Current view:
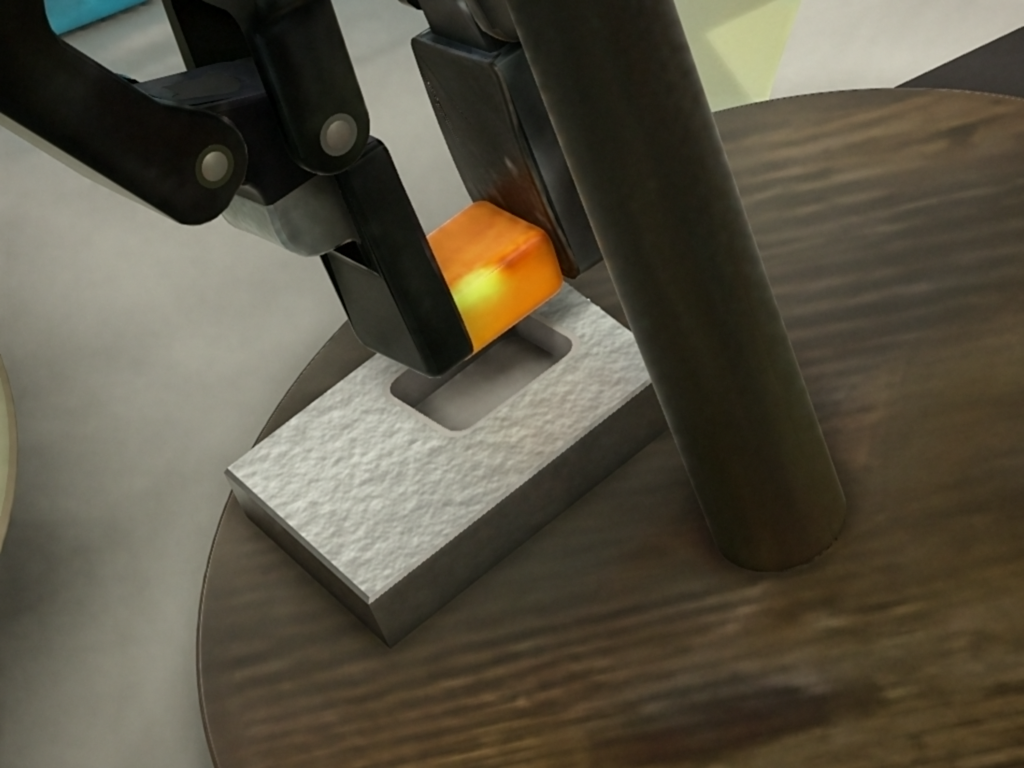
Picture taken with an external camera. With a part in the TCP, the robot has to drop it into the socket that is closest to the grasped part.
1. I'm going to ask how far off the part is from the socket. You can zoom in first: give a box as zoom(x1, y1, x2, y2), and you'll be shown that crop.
zoom(230, 160, 620, 550)
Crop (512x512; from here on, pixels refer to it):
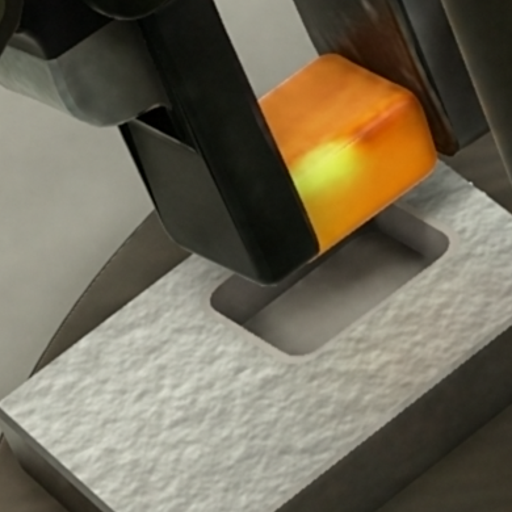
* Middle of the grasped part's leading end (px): [330, 200]
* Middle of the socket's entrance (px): [328, 271]
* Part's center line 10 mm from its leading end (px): [302, 135]
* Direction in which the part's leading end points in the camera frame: [0.30, 0.69, 0.66]
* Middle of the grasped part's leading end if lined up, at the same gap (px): [309, 226]
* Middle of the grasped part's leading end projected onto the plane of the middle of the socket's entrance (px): [349, 244]
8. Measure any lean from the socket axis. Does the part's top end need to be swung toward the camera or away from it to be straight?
The top end needs to be swung toward the camera.
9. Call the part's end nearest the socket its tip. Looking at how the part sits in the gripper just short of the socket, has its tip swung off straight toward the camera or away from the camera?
Its tip has swung 3° toward the camera.
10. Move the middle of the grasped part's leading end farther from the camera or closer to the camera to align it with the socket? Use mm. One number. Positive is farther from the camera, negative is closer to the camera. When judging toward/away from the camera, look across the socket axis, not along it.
-3
